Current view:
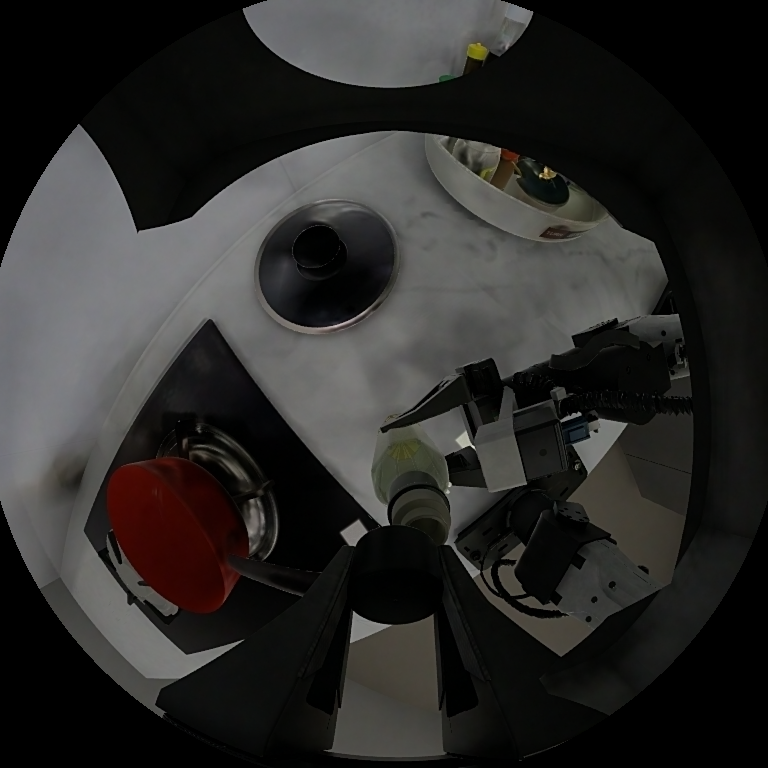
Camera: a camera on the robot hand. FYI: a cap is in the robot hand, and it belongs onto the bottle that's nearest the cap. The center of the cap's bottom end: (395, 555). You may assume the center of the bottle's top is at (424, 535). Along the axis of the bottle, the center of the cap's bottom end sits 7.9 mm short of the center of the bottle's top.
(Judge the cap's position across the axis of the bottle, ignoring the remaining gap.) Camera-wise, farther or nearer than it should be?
Farther
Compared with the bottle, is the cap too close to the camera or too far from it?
Too far
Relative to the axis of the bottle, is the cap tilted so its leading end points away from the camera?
no
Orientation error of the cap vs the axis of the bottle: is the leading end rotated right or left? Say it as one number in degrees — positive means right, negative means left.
1.5
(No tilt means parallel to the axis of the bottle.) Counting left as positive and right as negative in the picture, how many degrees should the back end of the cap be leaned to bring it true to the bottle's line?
-1.5°
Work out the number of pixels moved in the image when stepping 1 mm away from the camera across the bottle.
2.1
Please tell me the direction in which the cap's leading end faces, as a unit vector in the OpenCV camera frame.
[0.03, -0.12, 0.99]
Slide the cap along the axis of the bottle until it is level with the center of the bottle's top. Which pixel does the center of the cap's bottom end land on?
(395, 544)
